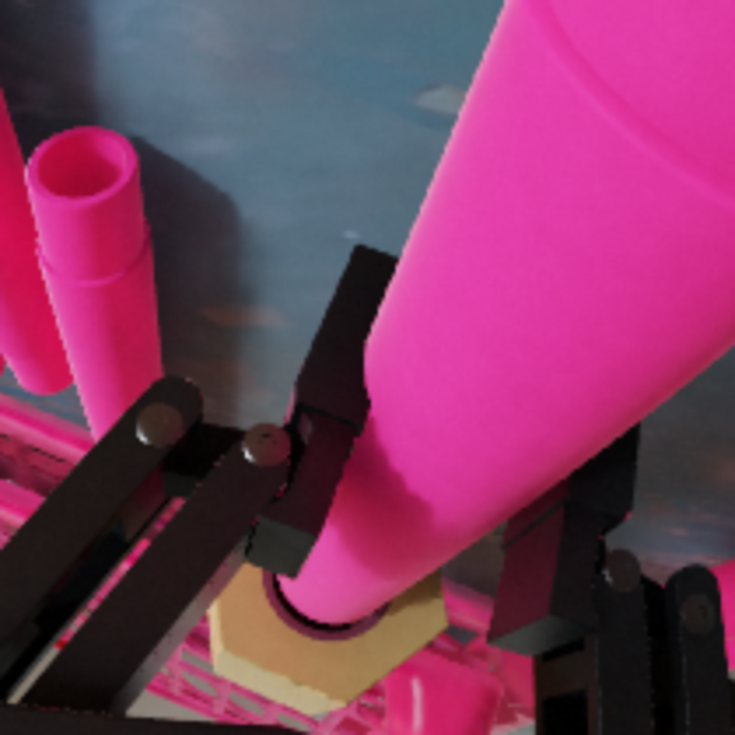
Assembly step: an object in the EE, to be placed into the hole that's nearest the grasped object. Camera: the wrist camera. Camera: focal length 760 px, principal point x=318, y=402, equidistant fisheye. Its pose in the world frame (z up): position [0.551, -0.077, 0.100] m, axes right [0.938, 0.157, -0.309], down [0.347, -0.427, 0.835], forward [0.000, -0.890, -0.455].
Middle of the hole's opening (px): x=330, y=574
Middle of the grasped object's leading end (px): x=334, y=567
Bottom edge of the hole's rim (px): x=330, y=632
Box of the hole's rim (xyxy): [271, 517, 387, 632]
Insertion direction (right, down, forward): [-0.16, 0.43, 0.89]
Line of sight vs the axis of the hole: 16°
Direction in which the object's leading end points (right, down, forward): [-0.14, 0.40, 0.91]

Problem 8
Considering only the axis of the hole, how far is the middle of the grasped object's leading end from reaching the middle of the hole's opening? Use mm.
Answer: Unclear at this size: about 2 to 20 mm. A closer look would settle it.
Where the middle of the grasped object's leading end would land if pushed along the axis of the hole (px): x=331, y=571
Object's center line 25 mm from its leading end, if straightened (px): x=357, y=537

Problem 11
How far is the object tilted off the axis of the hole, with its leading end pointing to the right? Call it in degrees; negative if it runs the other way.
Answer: 1

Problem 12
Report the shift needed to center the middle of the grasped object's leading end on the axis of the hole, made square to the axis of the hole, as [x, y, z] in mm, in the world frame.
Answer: [0.0, 0.0, 0.6]

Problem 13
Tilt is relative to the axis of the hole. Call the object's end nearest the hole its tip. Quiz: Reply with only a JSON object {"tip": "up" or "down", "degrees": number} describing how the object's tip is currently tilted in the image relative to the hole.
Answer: {"tip": "up", "degrees": 2}

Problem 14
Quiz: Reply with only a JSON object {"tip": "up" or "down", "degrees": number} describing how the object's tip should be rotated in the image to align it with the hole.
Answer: {"tip": "down", "degrees": 2}

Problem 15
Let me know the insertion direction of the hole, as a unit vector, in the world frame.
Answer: [0.00, -1.00, 0.00]
